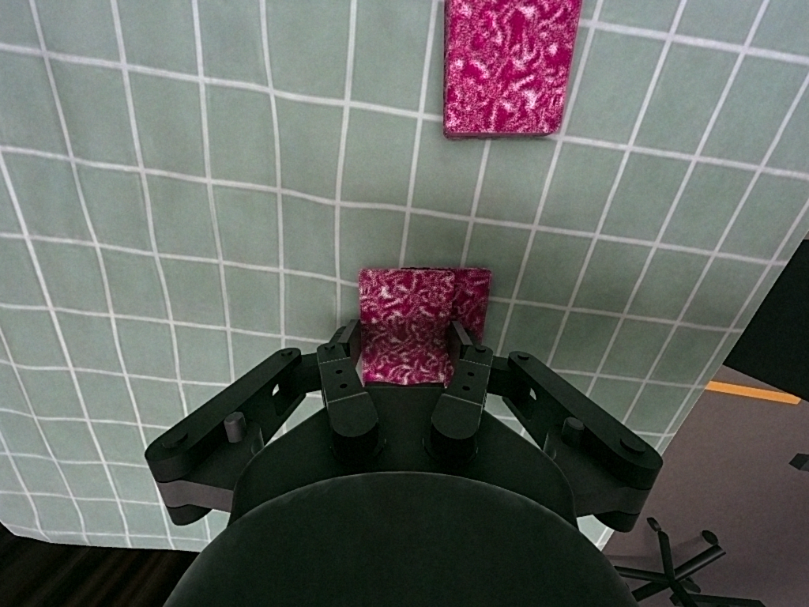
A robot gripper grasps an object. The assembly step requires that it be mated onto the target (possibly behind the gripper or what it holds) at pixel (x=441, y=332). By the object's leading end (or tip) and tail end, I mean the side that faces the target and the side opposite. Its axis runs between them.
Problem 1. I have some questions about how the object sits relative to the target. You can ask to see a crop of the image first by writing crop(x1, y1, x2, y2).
crop(260, 150, 520, 410)
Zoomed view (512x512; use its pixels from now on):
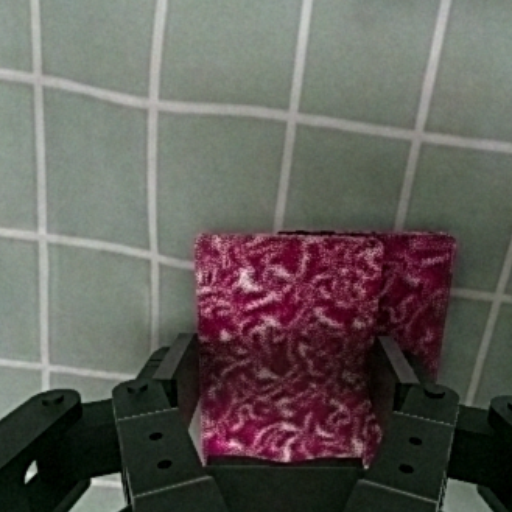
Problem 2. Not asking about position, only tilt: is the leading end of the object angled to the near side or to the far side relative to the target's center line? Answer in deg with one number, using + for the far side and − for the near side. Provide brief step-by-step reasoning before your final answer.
Leading end at (285, 363)
10 mm back along its center line: (284, 376)
If it were straight, that would be at (284, 376)
The difference has a component of 0.5 px to the near side
At about 2.82 px/mm, that's 0.5 / 2.82 = 0.2 mm
Its tail end leans asin(0.2 / 10) = 1° that way, so its leading end points to the far side
Answer: +1
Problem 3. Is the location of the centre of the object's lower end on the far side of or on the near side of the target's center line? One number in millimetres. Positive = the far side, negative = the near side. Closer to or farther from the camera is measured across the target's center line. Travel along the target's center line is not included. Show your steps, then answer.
Leading end at (285, 363), target at (356, 359)
Gap along the axis ≈ 3.6 mm
Pushed straight on, it lands at (285, 358)
Its miss has a component of 11.9 px to the near side
Scale that way ≈ 2.61 px/mm
Offset = 11.9 / 2.61 = 4.6 mm
Answer: -4.6
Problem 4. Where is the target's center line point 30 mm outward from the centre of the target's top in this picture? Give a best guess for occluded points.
(372, 403)
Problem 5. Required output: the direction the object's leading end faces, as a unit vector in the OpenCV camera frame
[0.00, -0.29, 0.96]
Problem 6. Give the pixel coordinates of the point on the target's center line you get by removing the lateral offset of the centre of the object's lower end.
(358, 363)
